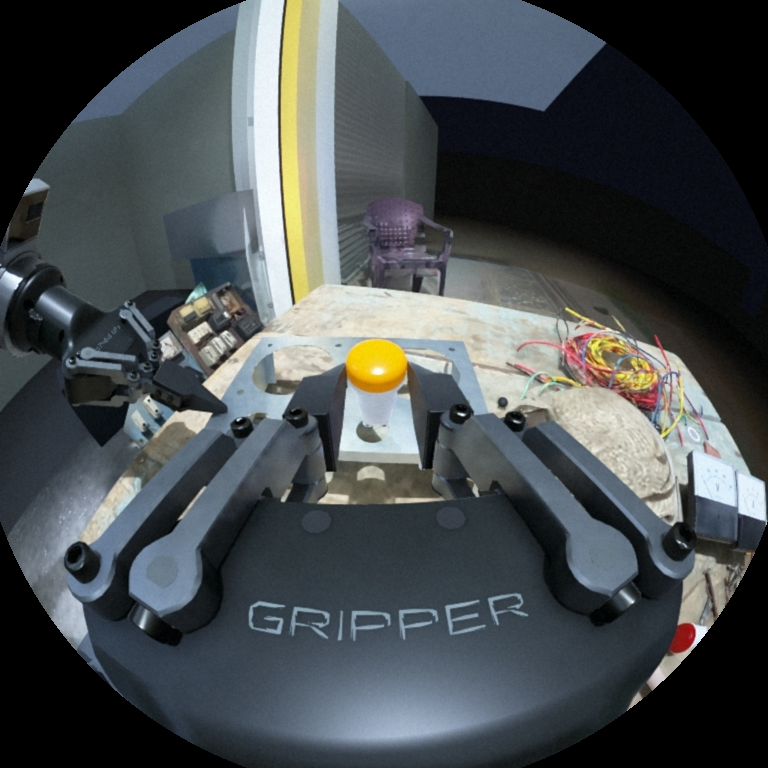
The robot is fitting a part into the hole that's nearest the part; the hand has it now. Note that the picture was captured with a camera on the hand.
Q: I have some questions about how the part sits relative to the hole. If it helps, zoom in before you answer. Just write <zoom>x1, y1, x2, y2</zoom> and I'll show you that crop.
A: <zoom>230, 320, 430, 520</zoom>
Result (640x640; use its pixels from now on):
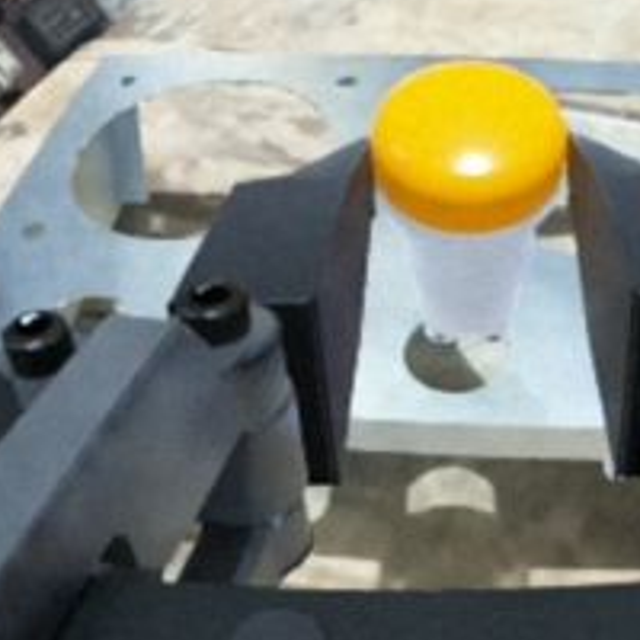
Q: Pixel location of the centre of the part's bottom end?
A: [468, 319]
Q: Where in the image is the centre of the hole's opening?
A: [455, 351]
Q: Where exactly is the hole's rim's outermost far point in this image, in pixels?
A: [455, 312]
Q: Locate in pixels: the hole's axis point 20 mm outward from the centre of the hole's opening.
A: [454, 280]
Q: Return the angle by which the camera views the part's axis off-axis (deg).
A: 34°
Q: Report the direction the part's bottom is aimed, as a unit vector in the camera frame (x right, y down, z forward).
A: [-0.02, 0.66, 0.76]
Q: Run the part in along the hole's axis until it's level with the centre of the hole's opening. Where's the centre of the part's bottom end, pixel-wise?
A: [468, 390]
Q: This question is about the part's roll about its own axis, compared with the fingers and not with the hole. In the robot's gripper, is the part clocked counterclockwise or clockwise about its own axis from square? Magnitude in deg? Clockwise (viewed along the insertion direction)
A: clockwise, 3°
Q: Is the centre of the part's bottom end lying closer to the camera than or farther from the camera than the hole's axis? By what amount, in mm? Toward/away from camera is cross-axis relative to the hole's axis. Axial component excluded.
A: closer, 10 mm
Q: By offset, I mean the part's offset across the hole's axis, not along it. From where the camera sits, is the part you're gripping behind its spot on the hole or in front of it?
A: In front
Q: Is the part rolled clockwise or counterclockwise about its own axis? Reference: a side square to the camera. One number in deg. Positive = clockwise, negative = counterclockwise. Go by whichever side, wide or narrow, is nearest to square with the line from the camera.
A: 2
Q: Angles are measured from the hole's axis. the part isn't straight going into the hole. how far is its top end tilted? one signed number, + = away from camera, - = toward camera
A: -9°
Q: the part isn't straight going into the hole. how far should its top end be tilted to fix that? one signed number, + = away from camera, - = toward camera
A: +9°
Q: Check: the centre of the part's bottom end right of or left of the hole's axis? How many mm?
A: right, 2 mm
